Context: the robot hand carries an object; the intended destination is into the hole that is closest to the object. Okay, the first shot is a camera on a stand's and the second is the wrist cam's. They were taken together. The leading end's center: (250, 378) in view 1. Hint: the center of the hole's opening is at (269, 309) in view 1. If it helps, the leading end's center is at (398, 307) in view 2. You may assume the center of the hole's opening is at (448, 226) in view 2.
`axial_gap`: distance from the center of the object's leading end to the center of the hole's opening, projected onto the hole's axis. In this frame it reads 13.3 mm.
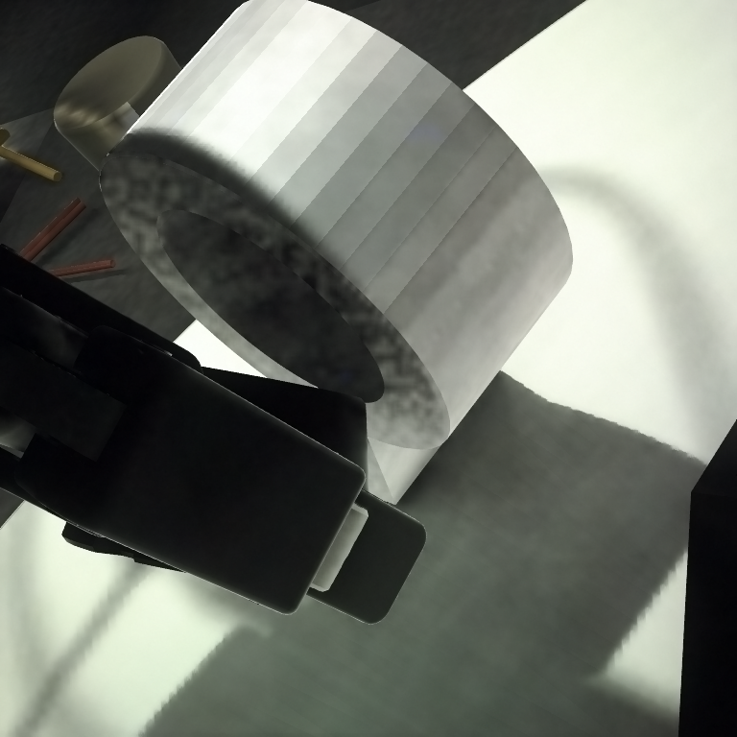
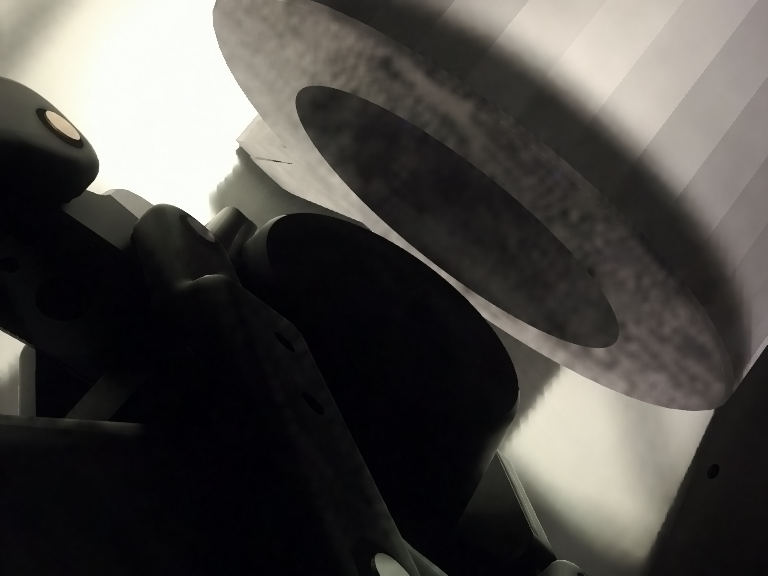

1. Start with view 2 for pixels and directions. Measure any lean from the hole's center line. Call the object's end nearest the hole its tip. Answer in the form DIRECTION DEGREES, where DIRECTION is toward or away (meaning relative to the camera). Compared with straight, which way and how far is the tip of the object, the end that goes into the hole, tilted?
toward 31
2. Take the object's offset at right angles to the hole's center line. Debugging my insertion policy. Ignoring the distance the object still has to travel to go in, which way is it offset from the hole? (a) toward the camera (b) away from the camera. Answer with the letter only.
b
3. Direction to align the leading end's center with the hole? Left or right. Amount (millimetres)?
2 mm left
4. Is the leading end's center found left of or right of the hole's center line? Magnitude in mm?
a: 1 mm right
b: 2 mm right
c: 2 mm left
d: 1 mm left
b
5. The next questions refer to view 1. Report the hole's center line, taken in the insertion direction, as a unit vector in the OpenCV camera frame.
[0.59, -0.75, 0.30]
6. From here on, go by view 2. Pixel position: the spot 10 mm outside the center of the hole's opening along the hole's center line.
(407, 278)
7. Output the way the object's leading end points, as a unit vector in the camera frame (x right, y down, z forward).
[0.54, -0.74, -0.40]
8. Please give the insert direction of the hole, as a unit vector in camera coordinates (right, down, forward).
[0.62, -0.78, 0.14]
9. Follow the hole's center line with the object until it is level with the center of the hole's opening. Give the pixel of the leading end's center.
(451, 239)
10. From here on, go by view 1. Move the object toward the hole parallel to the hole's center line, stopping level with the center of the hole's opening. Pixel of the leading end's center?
(291, 328)
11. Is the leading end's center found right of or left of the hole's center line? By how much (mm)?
6 mm right
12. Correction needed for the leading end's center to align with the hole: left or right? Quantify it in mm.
6 mm left
